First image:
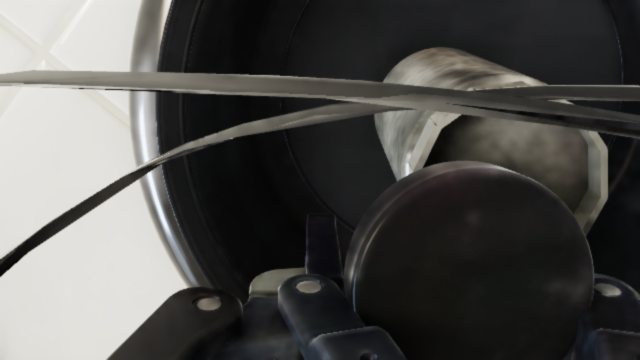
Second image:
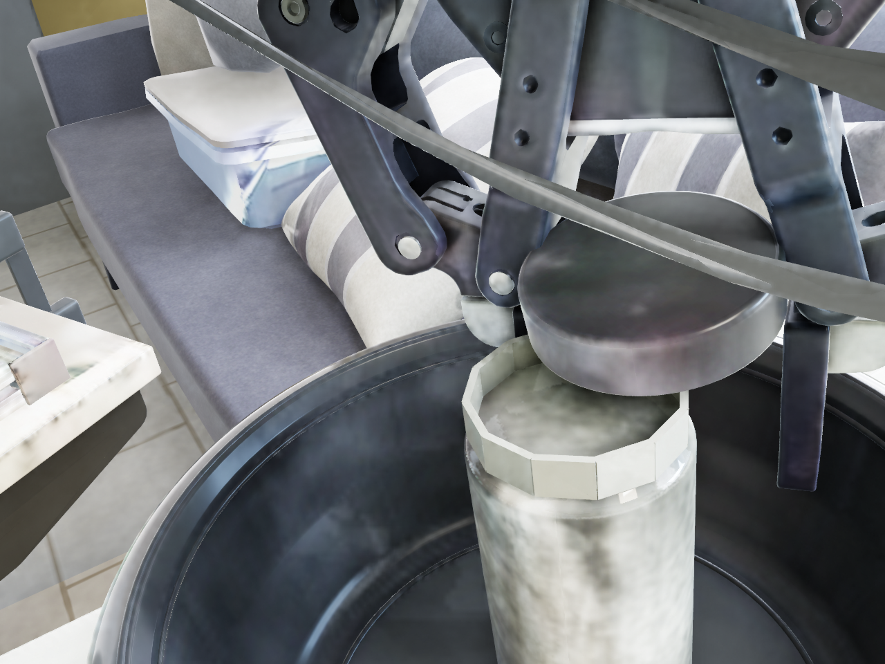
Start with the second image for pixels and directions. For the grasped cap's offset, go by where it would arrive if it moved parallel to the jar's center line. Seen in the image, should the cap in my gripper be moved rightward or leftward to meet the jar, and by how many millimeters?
Leftward, 13.8 mm
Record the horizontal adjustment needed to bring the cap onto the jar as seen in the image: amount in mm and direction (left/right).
13.8 mm left
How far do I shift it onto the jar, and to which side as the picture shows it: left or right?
13.8 mm to the left
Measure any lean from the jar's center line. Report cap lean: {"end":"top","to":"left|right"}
{"end":"top","to":"left"}
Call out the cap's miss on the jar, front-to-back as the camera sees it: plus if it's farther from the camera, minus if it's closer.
+13.8 mm
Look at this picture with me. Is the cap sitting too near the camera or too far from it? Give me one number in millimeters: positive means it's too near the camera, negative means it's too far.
-13.8 mm
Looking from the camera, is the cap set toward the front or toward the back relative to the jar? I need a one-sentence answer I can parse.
It is set toward the back.
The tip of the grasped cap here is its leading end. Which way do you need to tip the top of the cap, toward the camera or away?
away
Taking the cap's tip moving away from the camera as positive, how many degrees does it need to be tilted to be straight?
-5.5°
